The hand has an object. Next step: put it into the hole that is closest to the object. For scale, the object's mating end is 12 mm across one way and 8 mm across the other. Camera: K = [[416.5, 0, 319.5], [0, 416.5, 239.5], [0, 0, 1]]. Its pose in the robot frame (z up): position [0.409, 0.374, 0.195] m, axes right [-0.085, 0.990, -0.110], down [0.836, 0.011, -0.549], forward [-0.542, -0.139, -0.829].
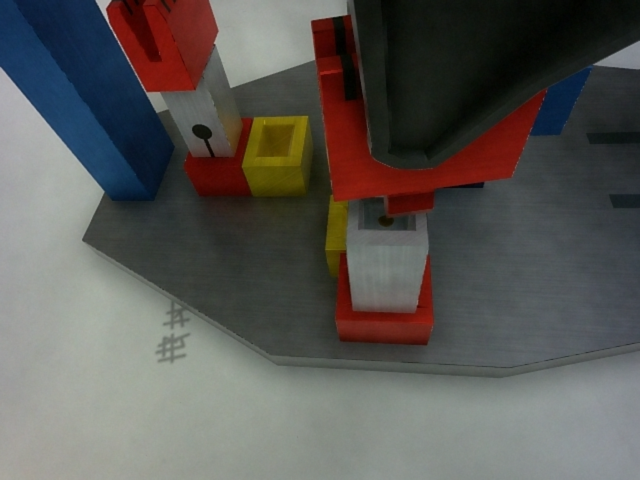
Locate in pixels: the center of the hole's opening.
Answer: (386, 213)

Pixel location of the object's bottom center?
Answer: (406, 209)

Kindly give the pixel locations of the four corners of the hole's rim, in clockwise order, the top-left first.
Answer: (361, 198), (412, 198), (413, 229), (360, 228)

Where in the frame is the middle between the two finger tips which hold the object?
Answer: (363, 96)

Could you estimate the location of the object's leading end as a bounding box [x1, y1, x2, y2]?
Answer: [383, 199, 430, 220]

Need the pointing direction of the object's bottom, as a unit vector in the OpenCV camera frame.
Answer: [0.10, 0.56, 0.82]

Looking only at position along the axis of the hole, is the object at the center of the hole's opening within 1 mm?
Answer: yes

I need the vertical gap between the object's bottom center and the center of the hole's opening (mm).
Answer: 0.6 mm

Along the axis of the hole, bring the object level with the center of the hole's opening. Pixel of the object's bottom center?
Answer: (406, 211)

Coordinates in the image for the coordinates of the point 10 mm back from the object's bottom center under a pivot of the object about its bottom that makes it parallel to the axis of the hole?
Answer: (409, 186)

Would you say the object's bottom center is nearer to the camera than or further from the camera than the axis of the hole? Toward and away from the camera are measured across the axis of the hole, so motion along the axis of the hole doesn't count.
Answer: further

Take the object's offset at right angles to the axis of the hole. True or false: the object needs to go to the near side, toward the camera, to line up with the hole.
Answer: True

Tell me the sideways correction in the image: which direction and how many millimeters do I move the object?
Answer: Left, 5.4 mm

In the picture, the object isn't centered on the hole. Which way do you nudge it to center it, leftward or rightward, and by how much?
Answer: Leftward, 5.4 mm

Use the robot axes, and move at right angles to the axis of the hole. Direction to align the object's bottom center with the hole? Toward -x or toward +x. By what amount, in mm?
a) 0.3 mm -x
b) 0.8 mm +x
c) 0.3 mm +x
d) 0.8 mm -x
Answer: b

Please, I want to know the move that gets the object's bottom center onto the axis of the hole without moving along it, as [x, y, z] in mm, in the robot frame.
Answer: [0.8, -5.5, 0.0]

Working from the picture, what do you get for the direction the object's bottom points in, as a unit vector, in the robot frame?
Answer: [0.01, -0.01, -1.00]

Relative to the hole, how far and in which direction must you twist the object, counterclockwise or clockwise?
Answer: Twist it 11° clockwise.

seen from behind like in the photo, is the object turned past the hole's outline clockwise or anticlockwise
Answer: anticlockwise

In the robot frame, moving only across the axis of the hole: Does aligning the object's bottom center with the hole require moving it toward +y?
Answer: no

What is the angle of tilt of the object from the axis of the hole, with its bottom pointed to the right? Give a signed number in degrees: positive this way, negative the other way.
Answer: 0

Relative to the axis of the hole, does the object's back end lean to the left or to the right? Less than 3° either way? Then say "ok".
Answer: ok

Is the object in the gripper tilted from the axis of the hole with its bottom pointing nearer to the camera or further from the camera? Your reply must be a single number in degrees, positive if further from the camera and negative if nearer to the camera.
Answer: -1

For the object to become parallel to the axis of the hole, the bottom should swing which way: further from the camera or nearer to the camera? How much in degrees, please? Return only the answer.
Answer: further, 1°
